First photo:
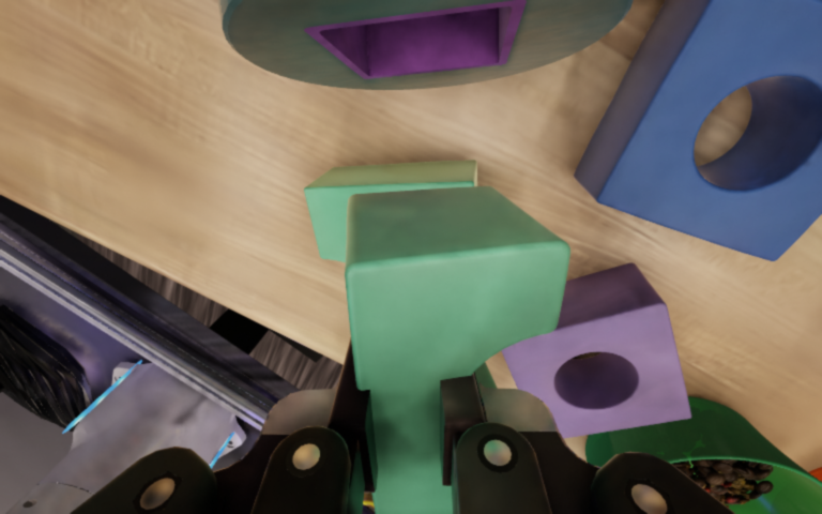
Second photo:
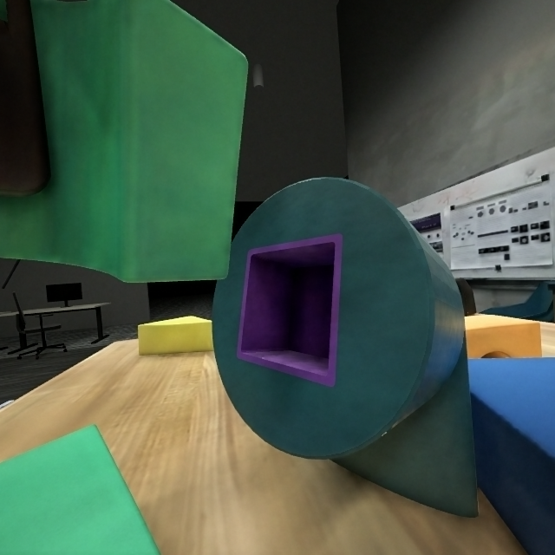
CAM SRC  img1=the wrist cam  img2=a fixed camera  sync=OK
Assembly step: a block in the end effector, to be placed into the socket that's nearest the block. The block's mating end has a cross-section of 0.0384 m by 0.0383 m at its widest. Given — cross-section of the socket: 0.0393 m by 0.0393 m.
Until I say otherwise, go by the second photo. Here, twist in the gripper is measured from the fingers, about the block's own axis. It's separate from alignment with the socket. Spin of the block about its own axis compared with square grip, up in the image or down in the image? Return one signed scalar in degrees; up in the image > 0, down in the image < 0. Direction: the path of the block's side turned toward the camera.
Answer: -9

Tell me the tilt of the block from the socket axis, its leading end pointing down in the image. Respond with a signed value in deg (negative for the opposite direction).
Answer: -12

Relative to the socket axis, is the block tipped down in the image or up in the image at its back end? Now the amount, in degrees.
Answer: down, 12 degrees

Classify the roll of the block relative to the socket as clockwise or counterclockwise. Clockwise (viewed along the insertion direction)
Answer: clockwise

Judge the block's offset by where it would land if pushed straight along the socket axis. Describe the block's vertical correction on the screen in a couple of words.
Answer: Move it down

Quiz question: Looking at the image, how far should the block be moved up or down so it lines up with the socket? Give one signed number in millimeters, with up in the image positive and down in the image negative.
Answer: -25.5 mm
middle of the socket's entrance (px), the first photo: [423, 49]
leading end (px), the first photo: [437, 210]
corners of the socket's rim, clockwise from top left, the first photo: [316, 31], [513, 5], [498, 63], [368, 76]
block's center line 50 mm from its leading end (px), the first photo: [438, 392]
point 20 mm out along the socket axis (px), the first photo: [426, 134]
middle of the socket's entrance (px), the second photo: [281, 303]
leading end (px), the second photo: [198, 183]
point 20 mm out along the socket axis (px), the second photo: [234, 297]
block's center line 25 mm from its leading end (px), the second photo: [56, 148]
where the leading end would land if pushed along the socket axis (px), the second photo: [297, 231]
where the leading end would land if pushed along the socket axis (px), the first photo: [428, 3]

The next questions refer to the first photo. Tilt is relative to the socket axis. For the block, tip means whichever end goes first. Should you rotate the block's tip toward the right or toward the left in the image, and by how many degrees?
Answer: Toward the left, 2°

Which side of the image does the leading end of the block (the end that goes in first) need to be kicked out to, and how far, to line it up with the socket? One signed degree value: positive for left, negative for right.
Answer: 2°
